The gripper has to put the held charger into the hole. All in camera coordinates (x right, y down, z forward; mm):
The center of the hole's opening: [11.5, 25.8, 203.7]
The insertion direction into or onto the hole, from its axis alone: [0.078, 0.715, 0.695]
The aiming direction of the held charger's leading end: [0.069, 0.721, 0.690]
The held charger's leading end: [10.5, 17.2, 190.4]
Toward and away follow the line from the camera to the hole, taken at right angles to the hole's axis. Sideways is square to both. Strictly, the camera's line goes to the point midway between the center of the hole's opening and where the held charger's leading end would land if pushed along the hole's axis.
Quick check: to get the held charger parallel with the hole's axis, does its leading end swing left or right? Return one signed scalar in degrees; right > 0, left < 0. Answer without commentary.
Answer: 0.5

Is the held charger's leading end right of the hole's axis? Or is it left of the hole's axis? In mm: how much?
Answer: right, 0.2 mm

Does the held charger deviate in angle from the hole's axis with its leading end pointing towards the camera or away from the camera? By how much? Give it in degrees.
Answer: towards, 0.5°

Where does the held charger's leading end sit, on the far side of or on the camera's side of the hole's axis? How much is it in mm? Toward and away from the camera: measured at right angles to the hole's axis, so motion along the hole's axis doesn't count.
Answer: camera's side, 3.5 mm
